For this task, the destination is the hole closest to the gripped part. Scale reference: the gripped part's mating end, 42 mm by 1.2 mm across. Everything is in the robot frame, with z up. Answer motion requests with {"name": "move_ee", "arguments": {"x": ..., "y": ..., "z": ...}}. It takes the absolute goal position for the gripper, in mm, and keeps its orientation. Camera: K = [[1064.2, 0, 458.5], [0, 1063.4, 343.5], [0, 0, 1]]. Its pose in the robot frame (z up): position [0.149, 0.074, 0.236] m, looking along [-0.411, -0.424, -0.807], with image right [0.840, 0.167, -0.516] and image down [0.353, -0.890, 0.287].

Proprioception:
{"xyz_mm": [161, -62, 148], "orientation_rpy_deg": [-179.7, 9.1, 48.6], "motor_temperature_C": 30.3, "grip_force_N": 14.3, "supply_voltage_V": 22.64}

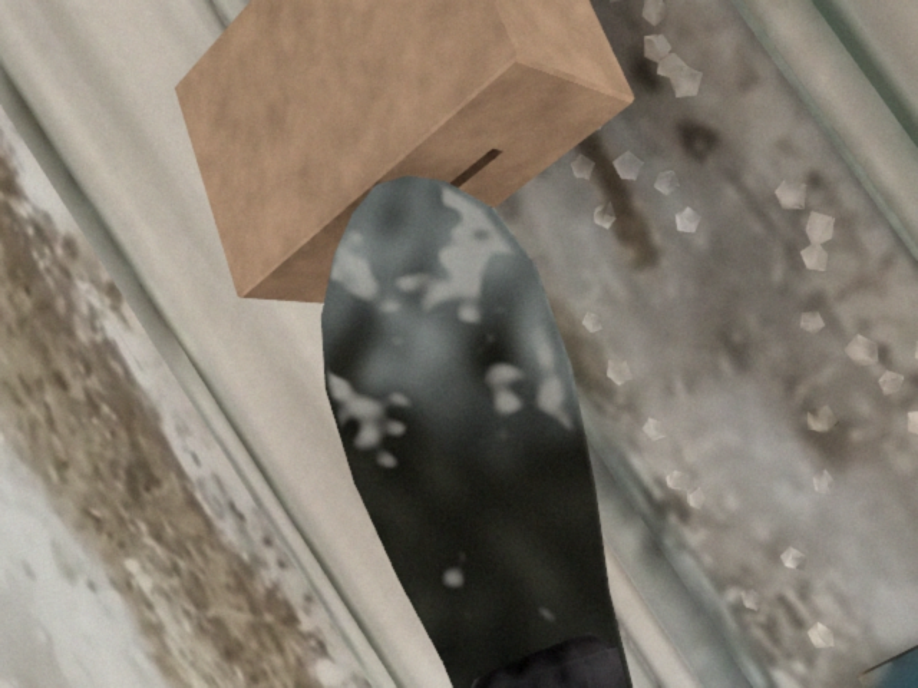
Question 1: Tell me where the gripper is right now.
[161, -62, 148]
